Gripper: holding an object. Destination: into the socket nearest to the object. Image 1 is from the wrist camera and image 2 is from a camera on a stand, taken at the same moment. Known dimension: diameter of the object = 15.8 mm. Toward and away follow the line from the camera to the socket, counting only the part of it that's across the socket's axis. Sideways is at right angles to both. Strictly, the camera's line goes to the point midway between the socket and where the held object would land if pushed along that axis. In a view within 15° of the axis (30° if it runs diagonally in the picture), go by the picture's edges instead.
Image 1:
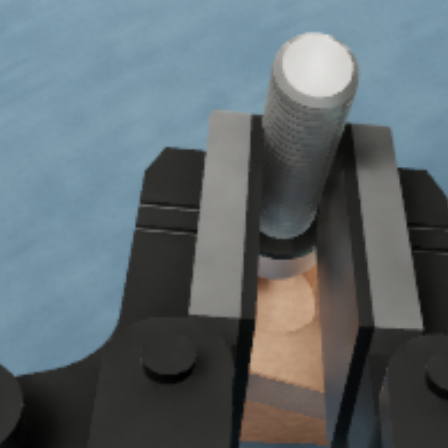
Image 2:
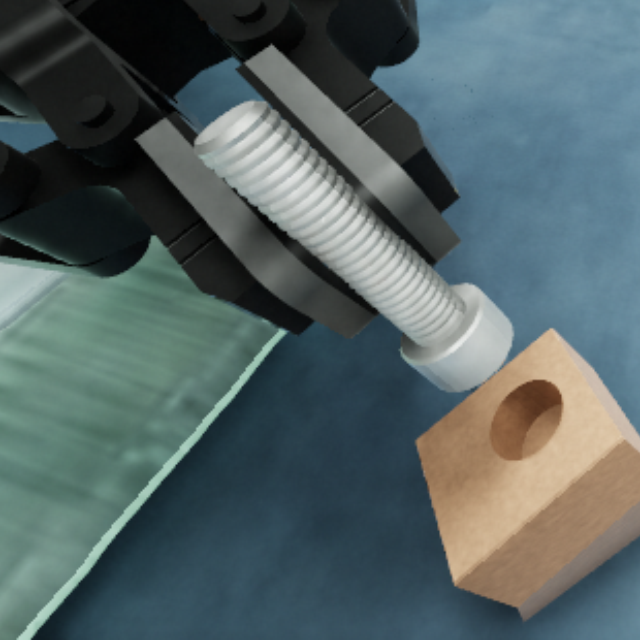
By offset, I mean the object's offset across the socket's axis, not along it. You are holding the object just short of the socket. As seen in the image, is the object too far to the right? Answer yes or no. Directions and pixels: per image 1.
No
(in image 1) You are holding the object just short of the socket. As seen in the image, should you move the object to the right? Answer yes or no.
Yes
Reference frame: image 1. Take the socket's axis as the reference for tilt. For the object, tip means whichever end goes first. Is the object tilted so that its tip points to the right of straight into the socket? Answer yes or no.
yes
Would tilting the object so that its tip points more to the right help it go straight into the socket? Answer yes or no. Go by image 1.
no
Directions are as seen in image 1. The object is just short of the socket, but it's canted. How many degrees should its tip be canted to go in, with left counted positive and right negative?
+3.2°
